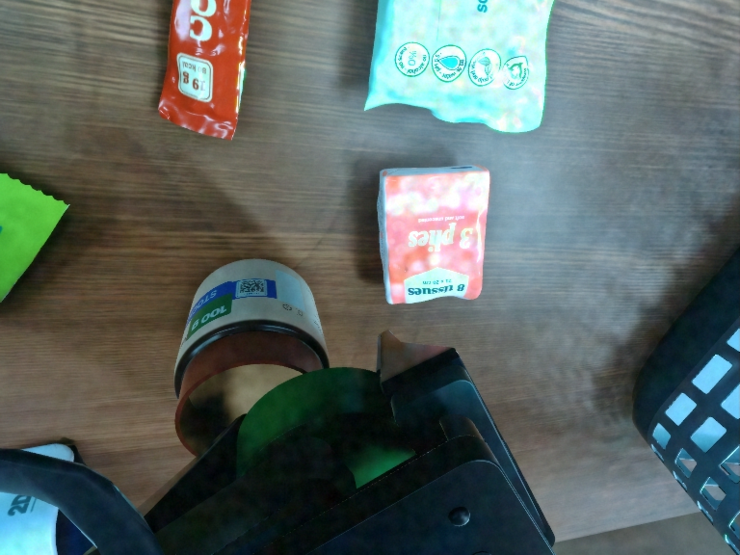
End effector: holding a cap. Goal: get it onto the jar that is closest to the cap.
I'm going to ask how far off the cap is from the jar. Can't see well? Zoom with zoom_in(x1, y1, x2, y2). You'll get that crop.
zoom_in(120, 155, 520, 555)
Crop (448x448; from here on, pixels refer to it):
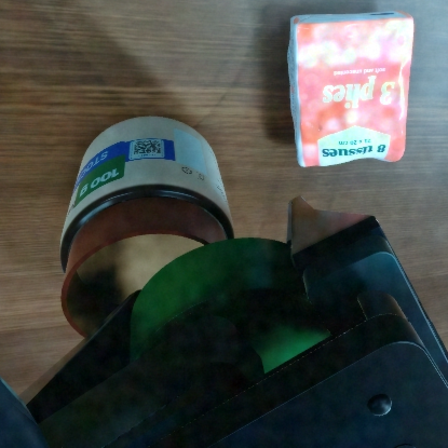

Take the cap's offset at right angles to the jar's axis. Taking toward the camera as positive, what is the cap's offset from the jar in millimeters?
-1.0 mm

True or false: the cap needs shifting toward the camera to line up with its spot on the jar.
True

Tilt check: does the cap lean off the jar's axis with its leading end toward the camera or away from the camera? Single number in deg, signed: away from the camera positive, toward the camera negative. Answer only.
0

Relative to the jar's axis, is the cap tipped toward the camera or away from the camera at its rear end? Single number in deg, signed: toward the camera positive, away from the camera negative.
0

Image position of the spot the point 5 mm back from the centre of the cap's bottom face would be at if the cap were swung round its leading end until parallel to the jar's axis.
(235, 324)

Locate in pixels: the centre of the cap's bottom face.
(232, 312)

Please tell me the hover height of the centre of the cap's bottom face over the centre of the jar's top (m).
0.0129 m

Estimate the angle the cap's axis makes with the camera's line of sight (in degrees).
51°

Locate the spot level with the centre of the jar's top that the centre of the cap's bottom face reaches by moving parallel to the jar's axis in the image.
(227, 284)

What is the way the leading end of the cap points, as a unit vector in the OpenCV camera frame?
[-0.24, -0.48, 0.84]

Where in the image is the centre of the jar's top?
(152, 295)

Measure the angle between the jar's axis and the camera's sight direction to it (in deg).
47°
